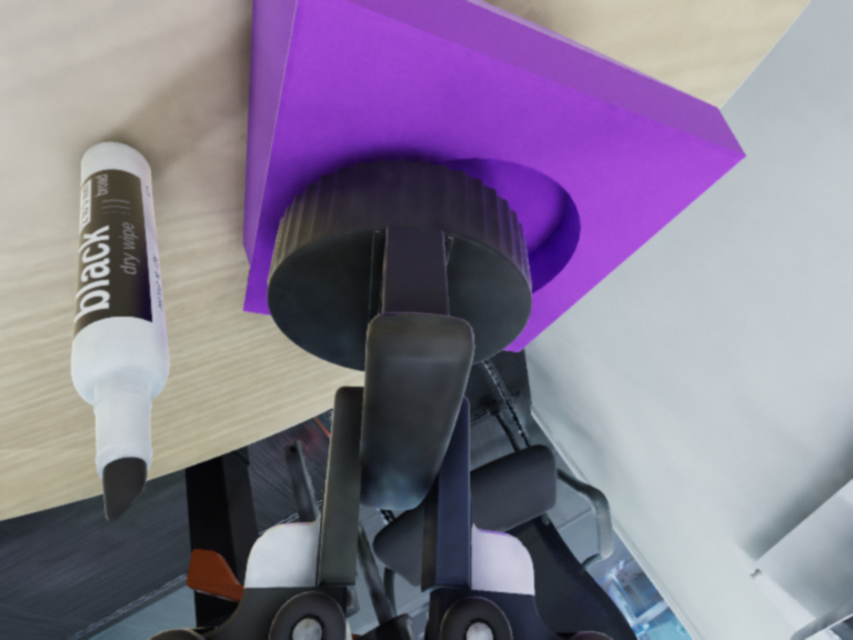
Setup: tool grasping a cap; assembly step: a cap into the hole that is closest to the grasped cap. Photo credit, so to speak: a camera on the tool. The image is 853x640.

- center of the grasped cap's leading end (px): (402, 256)
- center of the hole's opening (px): (459, 253)
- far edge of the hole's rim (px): (460, 315)
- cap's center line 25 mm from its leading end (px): (400, 331)
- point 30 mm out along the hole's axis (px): (470, 339)
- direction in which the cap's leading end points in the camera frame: [0.00, -0.84, 0.55]
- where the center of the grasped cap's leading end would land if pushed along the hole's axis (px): (402, 243)
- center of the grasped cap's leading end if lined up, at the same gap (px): (461, 266)
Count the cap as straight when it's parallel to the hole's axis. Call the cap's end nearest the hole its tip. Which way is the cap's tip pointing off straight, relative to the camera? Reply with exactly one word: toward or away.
away
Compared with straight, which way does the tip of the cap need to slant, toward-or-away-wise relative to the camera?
Toward the camera
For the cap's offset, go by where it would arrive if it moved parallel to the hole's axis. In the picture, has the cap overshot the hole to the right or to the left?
It has overshot to the left.
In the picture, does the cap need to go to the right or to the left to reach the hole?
It needs to go to the right.
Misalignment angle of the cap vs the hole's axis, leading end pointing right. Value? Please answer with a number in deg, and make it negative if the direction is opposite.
3
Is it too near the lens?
Yes
